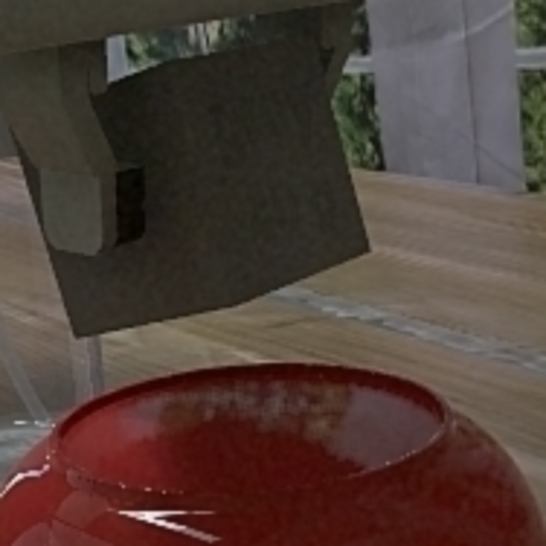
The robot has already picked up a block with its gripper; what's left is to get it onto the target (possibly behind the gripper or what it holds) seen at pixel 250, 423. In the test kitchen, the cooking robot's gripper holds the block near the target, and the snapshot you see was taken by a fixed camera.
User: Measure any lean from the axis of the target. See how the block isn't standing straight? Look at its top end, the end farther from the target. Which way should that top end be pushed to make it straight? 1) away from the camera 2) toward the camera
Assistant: 2
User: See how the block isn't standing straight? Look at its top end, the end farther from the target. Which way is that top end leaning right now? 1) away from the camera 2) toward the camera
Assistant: 1
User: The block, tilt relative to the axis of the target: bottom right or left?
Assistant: right
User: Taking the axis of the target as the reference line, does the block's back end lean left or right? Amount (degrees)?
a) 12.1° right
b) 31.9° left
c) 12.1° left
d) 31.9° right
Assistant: c
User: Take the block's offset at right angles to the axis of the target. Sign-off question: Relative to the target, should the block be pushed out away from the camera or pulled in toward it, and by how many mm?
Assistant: In toward the camera, 28.9 mm
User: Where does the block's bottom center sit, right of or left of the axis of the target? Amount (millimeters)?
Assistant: left, 4.1 mm
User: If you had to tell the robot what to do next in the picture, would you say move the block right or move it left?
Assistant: I'd say move it right.
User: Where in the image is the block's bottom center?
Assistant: [223, 295]
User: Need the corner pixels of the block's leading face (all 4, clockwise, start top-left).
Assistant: [72, 340], [213, 287], [373, 251], [236, 307]
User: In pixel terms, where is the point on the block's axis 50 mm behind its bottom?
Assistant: [164, 91]
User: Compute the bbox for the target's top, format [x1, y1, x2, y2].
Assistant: [96, 378, 404, 478]
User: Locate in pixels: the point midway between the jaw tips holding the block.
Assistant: [194, 219]
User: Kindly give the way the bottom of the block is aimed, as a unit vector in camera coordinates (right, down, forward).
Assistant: [0.28, 0.95, 0.15]
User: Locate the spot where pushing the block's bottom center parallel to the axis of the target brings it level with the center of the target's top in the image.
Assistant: [230, 387]
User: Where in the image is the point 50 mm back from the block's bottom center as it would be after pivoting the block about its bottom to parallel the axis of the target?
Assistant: [208, 84]
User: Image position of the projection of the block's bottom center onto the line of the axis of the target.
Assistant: [243, 324]
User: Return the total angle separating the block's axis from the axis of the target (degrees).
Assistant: 14.6°
